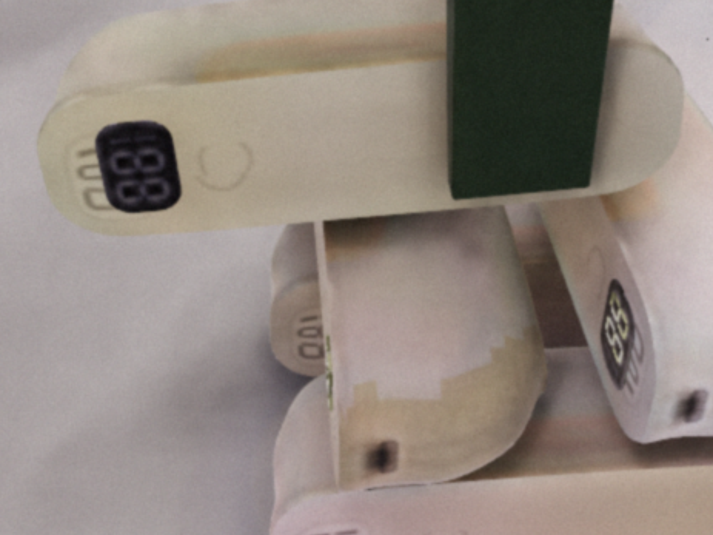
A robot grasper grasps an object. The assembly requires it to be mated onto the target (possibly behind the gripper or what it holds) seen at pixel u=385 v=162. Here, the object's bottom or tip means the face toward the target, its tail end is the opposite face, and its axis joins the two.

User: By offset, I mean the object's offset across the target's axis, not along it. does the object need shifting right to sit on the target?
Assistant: yes
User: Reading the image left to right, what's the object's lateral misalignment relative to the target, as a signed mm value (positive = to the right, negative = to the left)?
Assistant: -6 mm
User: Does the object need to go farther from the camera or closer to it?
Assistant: Farther from the camera, by 12 mm.
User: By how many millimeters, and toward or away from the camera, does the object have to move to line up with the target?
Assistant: 12 mm away from the camera.
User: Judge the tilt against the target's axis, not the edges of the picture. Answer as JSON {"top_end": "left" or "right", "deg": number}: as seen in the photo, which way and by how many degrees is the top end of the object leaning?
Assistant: {"top_end": "left", "deg": 4}
